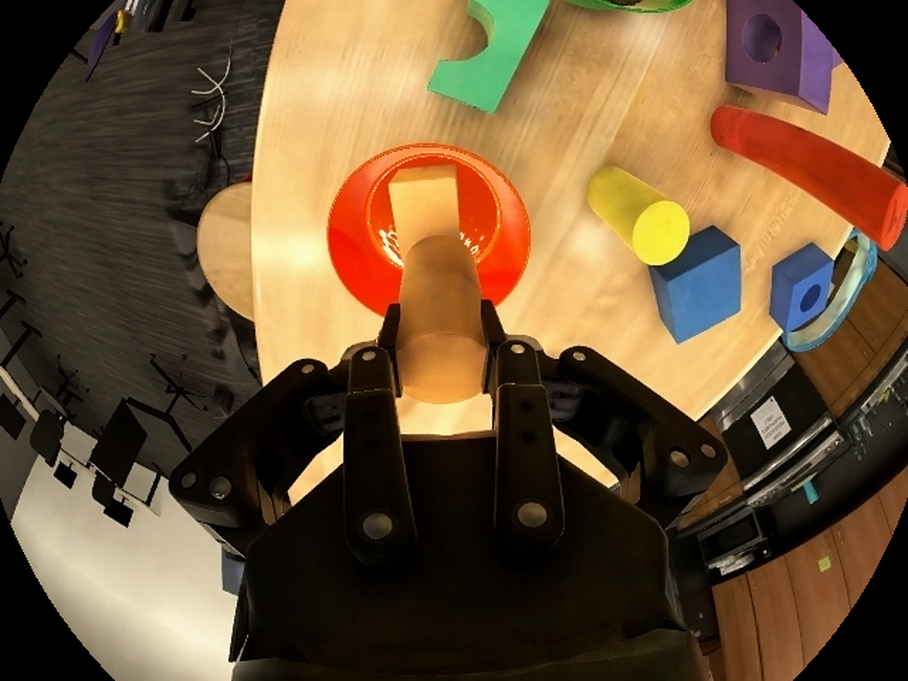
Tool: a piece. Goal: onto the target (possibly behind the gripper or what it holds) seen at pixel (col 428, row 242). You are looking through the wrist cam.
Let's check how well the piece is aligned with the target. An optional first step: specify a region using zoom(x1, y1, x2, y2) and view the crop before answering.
zoom(170, 50, 530, 410)
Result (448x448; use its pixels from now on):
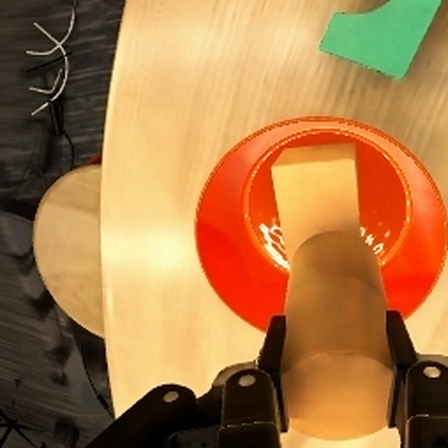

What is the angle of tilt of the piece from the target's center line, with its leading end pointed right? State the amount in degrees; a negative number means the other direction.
-4

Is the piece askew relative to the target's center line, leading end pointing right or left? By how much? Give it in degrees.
left, 4°

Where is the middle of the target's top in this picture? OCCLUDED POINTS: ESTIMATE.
[321, 239]

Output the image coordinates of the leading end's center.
[335, 270]

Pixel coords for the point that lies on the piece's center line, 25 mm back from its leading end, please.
[336, 302]

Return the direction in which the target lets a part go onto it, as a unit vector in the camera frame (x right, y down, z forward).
[0.01, -0.66, 0.75]

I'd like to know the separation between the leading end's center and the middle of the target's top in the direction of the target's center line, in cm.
2.37 cm

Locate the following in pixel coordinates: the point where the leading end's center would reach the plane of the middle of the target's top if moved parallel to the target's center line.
[337, 246]

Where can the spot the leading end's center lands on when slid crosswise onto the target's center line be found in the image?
[317, 262]
